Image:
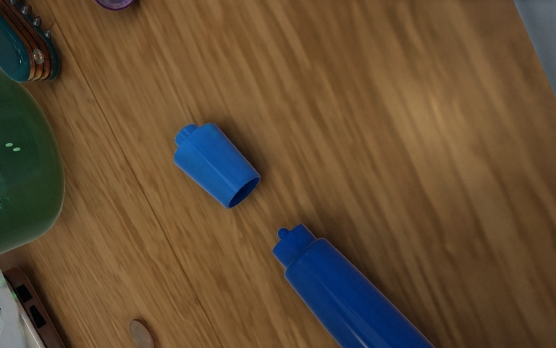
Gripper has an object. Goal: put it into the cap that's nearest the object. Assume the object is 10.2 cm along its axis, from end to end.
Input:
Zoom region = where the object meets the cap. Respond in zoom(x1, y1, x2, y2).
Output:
zoom(160, 128, 380, 348)
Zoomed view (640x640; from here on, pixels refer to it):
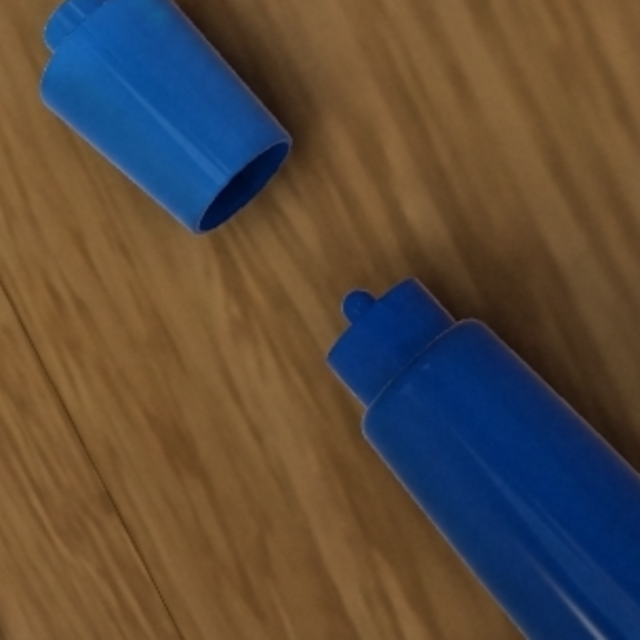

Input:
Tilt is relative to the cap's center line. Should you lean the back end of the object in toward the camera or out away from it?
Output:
away

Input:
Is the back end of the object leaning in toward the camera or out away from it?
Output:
toward

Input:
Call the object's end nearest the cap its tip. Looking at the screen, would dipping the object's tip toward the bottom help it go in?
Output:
Yes

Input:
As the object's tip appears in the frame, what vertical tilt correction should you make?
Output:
Tip tilted down
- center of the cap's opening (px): (244, 186)
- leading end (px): (347, 294)
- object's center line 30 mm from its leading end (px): (563, 531)
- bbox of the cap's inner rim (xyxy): [199, 141, 288, 231]
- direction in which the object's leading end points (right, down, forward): [-0.66, -0.67, 0.33]
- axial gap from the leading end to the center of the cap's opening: 15.5 mm
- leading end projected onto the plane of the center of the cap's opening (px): (242, 188)
